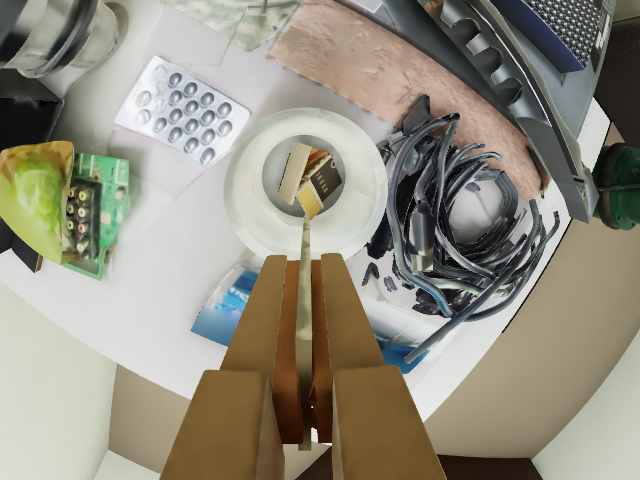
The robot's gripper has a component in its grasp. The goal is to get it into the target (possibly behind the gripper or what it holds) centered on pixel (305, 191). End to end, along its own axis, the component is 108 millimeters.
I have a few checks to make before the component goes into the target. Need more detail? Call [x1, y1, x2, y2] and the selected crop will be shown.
[110, 70, 420, 380]
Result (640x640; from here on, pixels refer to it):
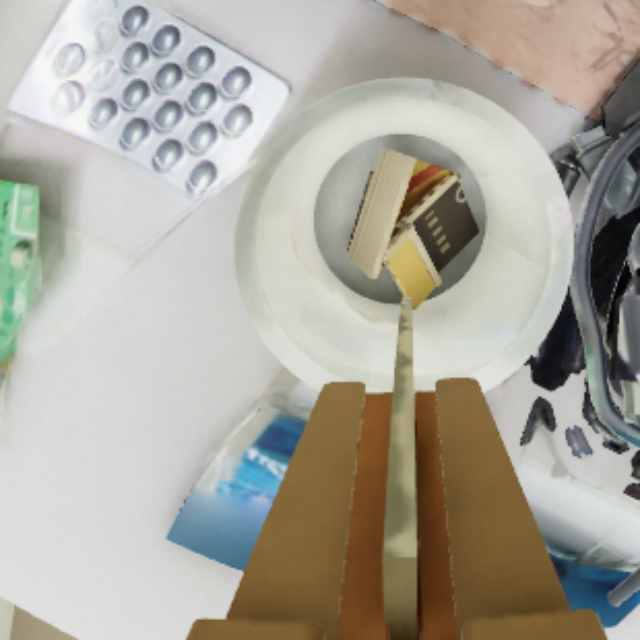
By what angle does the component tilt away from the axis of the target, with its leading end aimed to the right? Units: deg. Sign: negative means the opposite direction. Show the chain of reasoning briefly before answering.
Leading end at [406, 298]
50 mm back along its center line: [405, 369]
If it were straight, that would be at [415, 376]
The difference has a component of 10.2 px to the left
At about 7.04 px/mm, that's 10.2 / 7.04 = 1.4 mm
Its tail end leans asin(1.4 / 50) = 2° that way, so its leading end points to the right
Answer: 2
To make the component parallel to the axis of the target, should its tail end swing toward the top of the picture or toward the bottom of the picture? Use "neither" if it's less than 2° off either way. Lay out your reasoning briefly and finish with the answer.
Leading end at [406, 298]
50 mm back along its center line: [405, 369]
If it were straight, that would be at [415, 376]
The difference has a component of 7.3 px toward the top of the picture
At about 6.65 px/mm, that's 7.3 / 6.65 = 1.1 mm
Its tail end leans asin(1.1 / 50) = 1° that way, so its leading end points toward the bottom of the picture
Answer: neither
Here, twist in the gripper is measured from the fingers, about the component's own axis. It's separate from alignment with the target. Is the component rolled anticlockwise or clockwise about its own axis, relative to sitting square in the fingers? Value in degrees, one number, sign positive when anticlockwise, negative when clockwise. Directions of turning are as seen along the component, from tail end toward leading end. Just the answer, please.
-2
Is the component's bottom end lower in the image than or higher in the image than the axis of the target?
Lower
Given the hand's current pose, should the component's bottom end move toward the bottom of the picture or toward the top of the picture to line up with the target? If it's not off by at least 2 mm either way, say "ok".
Up
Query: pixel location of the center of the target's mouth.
[404, 251]
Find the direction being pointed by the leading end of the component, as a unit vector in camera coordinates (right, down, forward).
[-0.04, -0.28, 0.96]
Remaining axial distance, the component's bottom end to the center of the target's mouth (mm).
Can't tell exactly from nearly end-on: probably 6 to 22 mm. A side view would settle it.
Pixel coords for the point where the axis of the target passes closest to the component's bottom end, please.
[405, 260]
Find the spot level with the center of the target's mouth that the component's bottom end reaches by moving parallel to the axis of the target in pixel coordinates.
[405, 286]
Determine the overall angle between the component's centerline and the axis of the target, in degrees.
2
